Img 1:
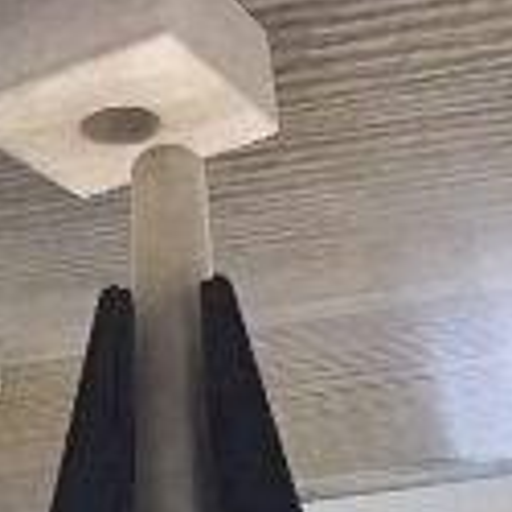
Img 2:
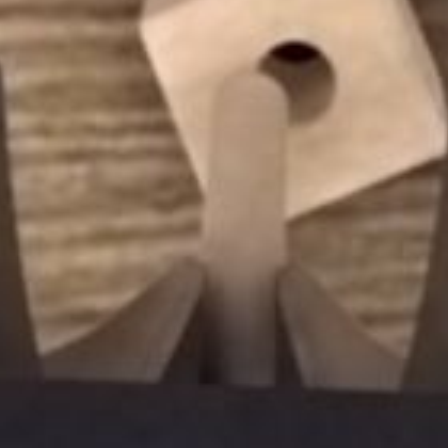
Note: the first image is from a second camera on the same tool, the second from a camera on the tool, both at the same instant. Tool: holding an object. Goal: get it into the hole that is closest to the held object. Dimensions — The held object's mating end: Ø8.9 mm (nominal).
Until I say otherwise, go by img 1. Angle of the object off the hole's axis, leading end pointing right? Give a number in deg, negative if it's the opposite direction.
1

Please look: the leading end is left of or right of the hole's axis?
Right

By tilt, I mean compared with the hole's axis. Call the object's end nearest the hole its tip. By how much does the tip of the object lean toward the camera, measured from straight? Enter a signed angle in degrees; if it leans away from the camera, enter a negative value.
-18°

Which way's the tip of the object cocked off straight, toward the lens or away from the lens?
Away

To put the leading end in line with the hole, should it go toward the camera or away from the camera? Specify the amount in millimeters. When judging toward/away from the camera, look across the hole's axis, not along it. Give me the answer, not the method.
0 mm
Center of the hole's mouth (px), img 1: (121, 128)
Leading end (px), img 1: (167, 167)
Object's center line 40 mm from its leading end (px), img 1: (182, 488)
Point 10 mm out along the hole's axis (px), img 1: (124, 205)
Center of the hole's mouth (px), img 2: (295, 85)
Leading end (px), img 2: (250, 100)
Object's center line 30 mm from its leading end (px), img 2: (234, 363)
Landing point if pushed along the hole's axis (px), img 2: (252, 75)
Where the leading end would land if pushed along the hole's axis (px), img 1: (164, 127)
